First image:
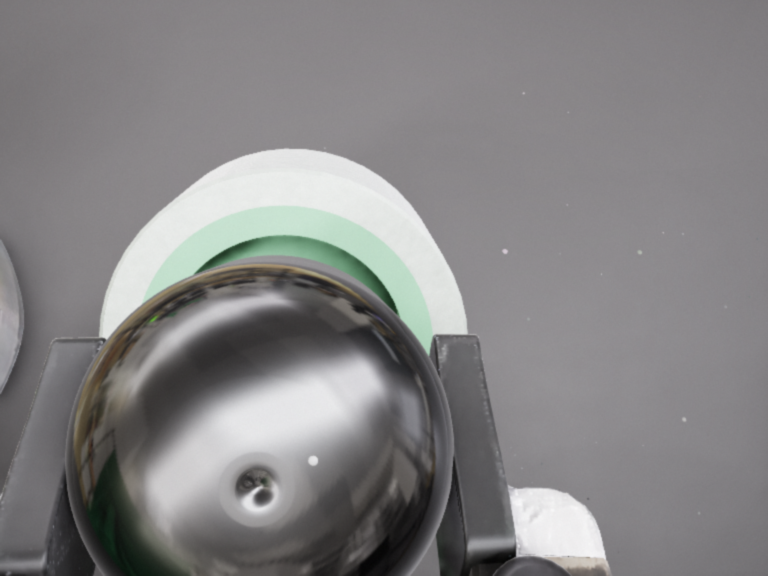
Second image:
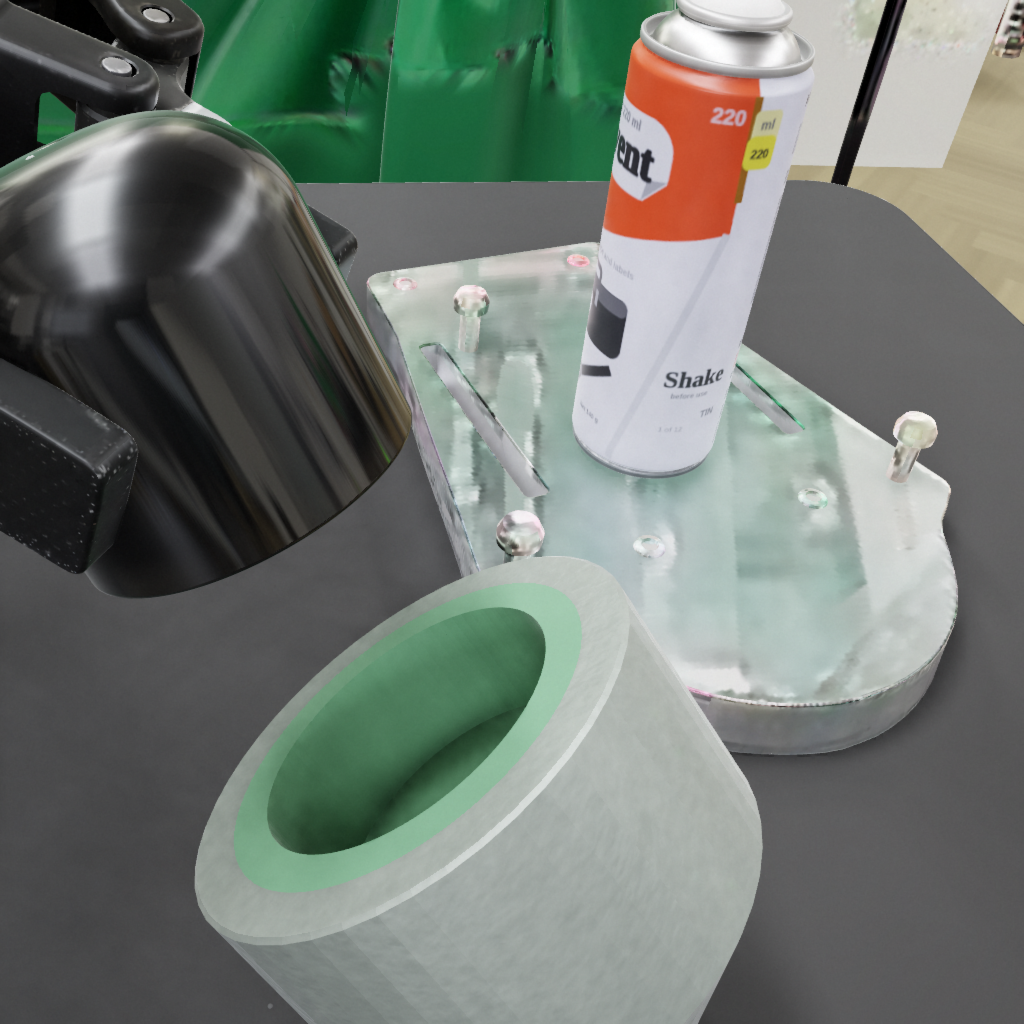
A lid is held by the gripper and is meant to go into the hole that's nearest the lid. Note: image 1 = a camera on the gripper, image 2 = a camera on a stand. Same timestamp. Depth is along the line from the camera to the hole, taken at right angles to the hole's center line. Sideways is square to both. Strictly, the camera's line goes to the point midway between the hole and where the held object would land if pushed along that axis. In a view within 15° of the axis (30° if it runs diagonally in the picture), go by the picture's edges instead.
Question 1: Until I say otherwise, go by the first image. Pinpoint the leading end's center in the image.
(275, 404)
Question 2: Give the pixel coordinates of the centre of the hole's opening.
(286, 352)
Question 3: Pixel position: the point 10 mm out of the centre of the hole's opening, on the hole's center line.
(283, 366)
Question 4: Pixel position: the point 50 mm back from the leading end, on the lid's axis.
(258, 481)
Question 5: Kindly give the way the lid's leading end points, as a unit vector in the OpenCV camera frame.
[-0.09, -0.05, 0.99]
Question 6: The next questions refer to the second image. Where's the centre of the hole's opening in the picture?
(403, 719)
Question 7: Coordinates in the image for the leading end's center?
(251, 483)
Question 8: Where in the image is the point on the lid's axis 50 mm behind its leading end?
(62, 168)
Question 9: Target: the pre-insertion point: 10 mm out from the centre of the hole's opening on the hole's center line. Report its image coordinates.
(370, 677)
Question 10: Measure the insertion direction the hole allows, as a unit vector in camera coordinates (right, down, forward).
[0.53, 0.77, 0.35]
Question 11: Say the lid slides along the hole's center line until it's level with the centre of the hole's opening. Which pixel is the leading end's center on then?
(433, 716)
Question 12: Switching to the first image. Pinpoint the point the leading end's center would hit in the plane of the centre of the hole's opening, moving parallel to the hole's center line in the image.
(289, 322)
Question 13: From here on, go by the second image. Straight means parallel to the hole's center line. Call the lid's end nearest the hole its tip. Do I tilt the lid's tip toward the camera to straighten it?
Yes.
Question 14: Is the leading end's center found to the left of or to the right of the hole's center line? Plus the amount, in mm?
Right, 4.2 mm
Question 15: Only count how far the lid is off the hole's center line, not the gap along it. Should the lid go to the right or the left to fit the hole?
It should go to the left.
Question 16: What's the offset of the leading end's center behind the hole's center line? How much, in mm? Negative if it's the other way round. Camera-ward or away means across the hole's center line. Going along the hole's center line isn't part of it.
-6.4
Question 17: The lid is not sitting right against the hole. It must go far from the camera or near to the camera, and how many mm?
Far from the camera, by 6.4 mm.
